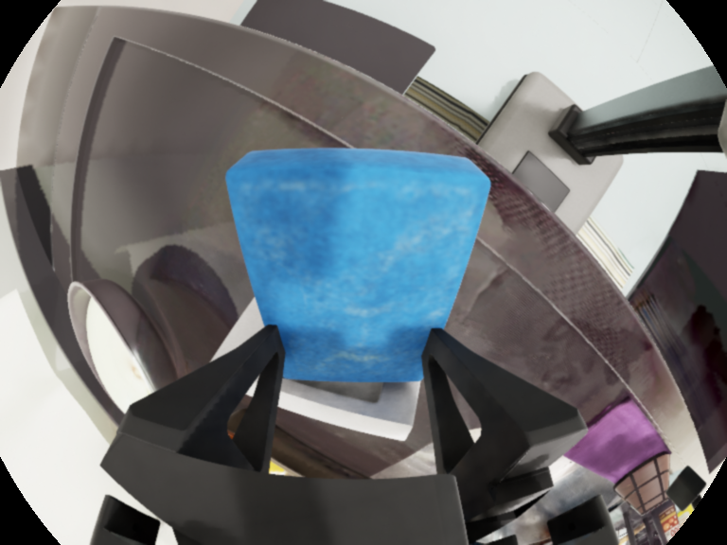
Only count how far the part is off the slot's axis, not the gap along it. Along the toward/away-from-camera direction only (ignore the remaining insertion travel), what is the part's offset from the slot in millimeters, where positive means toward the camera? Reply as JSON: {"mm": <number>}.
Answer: {"mm": 6.9}
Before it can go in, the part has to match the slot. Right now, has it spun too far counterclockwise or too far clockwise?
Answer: counterclockwise
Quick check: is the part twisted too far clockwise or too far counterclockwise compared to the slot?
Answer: counterclockwise
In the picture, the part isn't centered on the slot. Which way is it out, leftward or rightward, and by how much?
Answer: Rightward, 20.4 mm
